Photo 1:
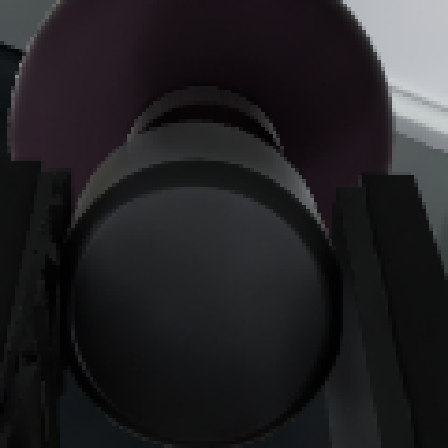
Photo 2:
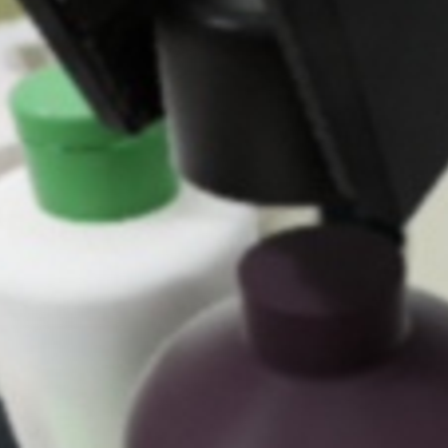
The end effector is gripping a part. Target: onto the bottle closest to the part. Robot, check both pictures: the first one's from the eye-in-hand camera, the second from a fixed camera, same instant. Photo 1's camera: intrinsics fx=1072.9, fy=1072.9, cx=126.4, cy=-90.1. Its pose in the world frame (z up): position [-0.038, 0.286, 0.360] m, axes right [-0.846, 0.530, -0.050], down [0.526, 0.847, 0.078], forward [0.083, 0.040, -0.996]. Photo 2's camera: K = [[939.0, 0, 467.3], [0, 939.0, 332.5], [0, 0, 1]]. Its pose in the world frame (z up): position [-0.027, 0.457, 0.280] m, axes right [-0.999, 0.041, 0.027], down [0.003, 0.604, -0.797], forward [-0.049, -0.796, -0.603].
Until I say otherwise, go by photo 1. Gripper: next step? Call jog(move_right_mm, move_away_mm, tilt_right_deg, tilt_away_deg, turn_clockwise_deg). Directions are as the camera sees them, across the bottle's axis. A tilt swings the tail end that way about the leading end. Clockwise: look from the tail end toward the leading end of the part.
jog(1.7, -1.5, 0, 4, 0)
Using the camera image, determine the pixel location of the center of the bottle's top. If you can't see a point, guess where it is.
(204, 187)
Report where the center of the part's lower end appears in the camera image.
(196, 245)
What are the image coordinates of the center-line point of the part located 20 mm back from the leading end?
(197, 301)
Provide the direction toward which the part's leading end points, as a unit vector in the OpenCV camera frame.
[0.05, -0.02, 1.00]
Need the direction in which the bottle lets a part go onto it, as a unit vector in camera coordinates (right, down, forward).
[0.05, -0.08, 1.00]
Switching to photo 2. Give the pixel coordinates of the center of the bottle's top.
(322, 265)
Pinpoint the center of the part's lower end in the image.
(297, 155)
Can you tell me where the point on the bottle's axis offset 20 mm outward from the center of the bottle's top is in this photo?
(313, 146)
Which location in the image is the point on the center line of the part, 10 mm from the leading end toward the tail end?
(294, 86)
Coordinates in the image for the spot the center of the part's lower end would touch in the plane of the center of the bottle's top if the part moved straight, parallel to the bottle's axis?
(307, 267)
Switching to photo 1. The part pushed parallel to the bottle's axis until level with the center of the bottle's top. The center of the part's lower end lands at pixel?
(194, 197)
